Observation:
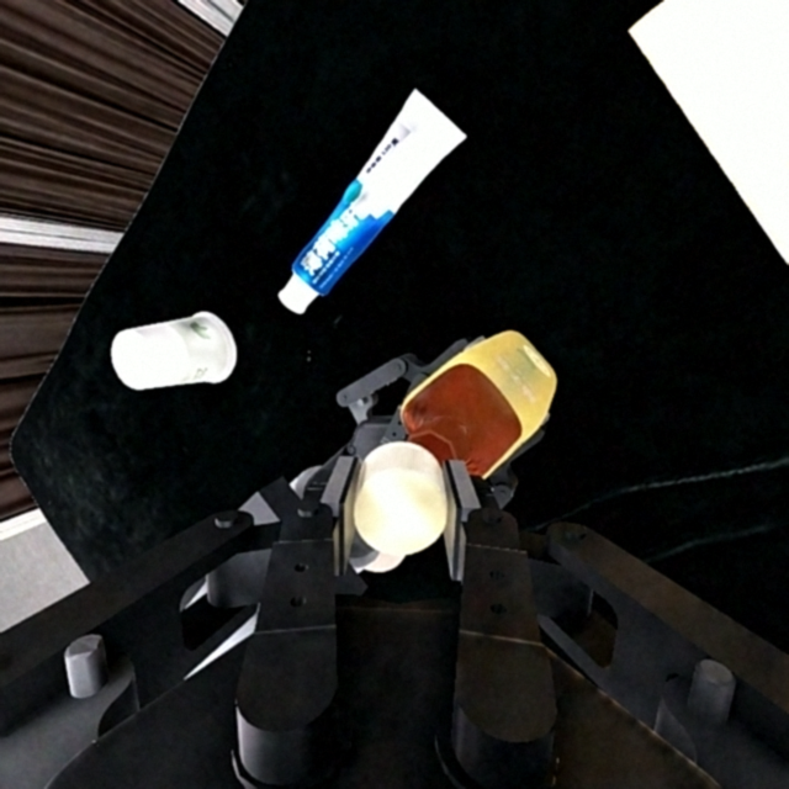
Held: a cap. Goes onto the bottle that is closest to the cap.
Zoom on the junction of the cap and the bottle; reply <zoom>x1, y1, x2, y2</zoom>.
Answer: <zoom>300, 410, 460, 570</zoom>
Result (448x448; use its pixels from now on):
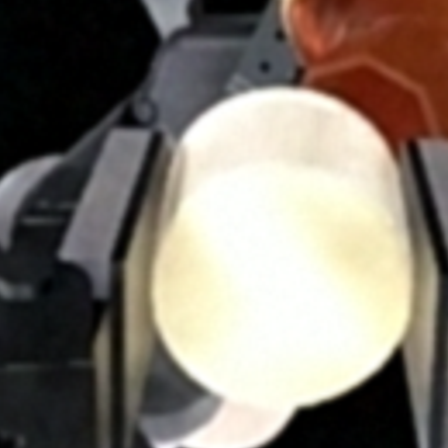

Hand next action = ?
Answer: Tilt the cap's back end 21° to the left, pivoting on its leading end. Shift the cap 4 mm to the right and 2 mm toward the top of the picture. Then guide it straight on.
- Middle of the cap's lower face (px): [285, 198]
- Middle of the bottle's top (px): [362, 137]
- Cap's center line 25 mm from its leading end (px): [283, 293]
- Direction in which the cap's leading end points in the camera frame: [0.03, -0.23, 0.97]
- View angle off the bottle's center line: 27°
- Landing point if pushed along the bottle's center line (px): [334, 148]
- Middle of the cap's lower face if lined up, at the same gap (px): [316, 187]
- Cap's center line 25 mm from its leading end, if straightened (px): [203, 283]
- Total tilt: 21°
